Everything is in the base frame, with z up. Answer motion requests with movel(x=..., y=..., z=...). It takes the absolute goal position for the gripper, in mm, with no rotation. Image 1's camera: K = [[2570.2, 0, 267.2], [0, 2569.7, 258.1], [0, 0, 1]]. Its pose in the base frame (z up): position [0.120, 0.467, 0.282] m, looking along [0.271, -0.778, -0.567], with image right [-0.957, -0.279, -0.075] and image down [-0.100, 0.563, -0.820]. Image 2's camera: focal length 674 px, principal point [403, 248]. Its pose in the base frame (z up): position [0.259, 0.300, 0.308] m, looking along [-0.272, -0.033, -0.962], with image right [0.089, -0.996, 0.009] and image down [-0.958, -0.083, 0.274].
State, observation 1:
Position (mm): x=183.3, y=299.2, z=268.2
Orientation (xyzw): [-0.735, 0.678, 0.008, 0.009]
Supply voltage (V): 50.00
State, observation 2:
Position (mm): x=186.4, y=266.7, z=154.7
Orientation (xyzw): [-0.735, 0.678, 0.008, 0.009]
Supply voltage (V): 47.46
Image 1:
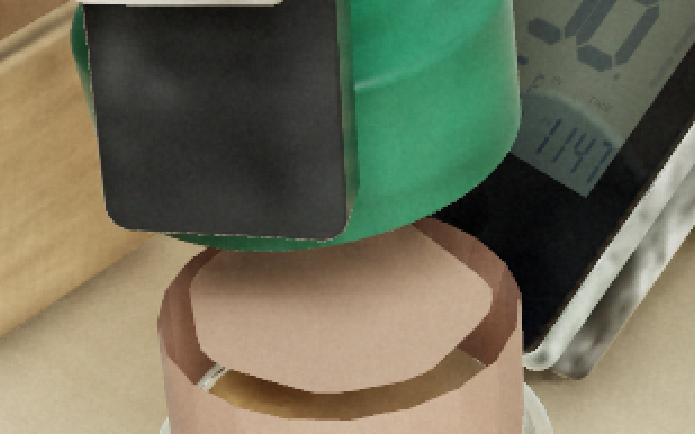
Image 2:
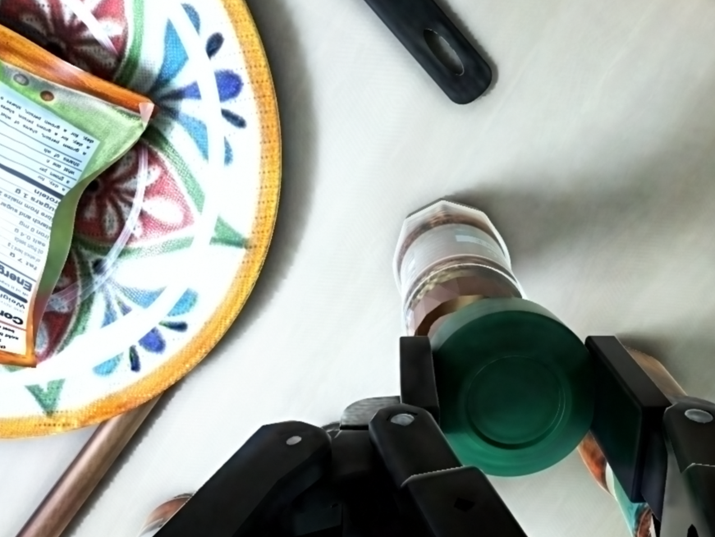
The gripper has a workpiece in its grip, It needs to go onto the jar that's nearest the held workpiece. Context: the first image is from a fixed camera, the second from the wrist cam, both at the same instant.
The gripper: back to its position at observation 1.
movel(x=183.3, y=299.2, z=268.2)
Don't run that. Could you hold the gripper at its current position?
movel(x=186.4, y=266.7, z=154.7)
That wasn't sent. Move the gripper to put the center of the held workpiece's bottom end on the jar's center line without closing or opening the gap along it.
movel(x=183.7, y=272.0, z=154.7)
